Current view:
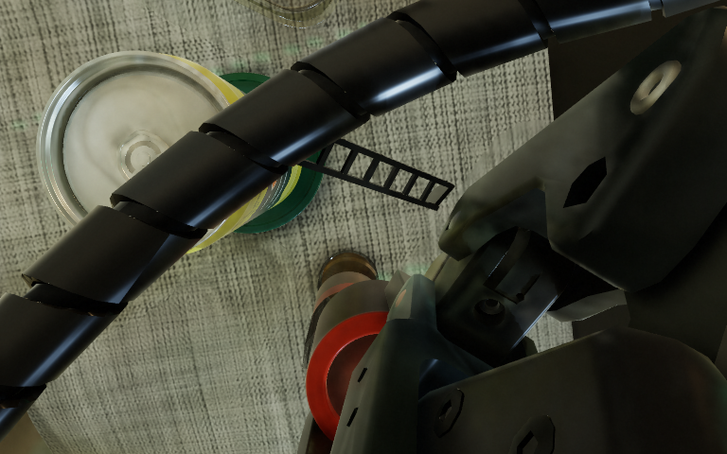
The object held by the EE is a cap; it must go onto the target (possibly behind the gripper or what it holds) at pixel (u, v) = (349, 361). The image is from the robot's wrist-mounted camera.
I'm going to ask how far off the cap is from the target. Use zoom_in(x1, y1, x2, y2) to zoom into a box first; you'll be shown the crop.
zoom_in(210, 144, 520, 454)
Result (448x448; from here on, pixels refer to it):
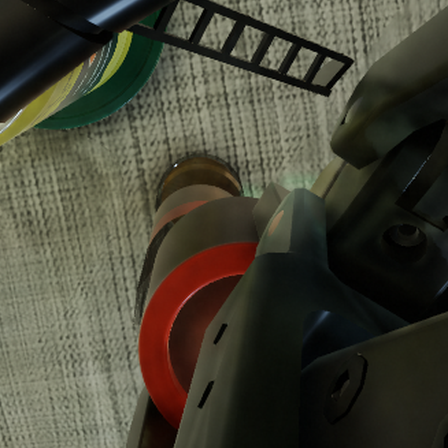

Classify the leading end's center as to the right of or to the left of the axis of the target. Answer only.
Right

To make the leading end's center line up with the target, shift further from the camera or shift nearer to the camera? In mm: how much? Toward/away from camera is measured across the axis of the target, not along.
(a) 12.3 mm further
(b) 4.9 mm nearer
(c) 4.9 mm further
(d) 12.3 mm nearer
a

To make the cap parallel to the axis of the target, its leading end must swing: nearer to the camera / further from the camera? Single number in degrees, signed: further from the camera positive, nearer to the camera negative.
-4

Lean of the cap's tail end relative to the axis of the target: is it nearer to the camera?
Yes

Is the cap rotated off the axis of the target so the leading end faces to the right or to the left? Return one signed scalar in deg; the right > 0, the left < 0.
+1

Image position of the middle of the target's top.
(201, 314)

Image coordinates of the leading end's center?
(240, 282)

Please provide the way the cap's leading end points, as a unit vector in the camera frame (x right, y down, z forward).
[0.00, -0.07, 1.00]

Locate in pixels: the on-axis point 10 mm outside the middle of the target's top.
(201, 332)

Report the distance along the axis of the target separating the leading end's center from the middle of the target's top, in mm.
12.6

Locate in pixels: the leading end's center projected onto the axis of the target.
(201, 337)

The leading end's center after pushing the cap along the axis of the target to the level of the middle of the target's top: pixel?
(237, 263)
